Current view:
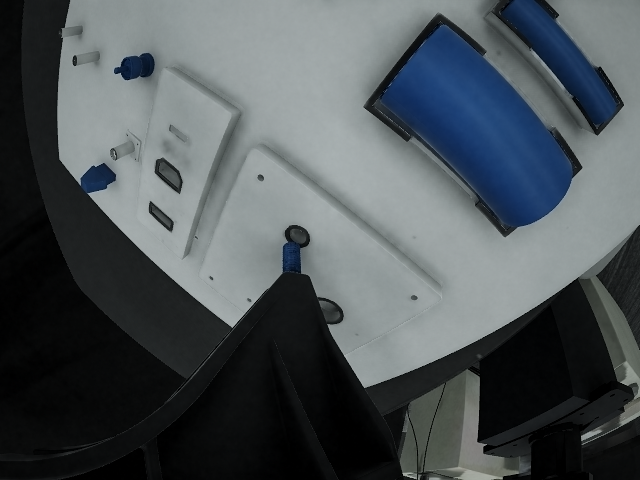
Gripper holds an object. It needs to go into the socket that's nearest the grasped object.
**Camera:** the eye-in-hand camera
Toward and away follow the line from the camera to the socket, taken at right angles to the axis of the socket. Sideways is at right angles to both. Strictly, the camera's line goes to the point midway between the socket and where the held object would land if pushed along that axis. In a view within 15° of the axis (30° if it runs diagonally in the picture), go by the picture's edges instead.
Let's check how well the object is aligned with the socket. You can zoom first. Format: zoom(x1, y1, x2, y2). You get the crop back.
zoom(230, 190, 330, 290)
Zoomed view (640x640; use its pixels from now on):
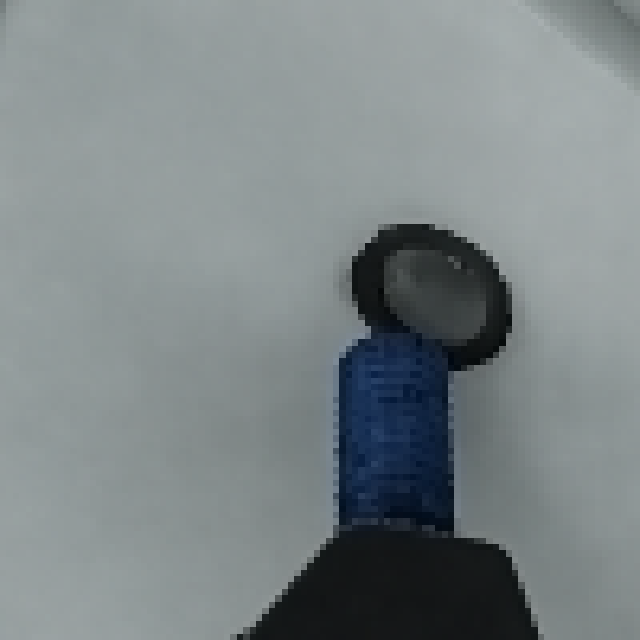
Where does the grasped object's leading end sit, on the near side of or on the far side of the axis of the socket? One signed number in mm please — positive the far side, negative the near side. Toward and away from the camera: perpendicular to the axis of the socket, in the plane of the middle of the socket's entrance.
4.4
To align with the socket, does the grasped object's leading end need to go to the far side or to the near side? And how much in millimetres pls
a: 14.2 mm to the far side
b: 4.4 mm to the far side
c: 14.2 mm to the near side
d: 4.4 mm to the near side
d
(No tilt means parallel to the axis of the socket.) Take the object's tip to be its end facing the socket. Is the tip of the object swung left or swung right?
It's swung left.
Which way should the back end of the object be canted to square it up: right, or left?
It should be canted left.
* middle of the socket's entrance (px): [431, 299]
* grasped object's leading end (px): [393, 365]
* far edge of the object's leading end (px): [369, 396]
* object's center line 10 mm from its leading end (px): [390, 474]
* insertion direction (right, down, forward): [0.34, -0.53, 0.78]
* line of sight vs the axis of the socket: 41 degrees
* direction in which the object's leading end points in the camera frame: [-0.04, -0.75, 0.66]
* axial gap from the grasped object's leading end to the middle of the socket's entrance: 3.3 mm
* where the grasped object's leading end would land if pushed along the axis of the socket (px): [412, 340]
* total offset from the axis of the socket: 4.5 mm
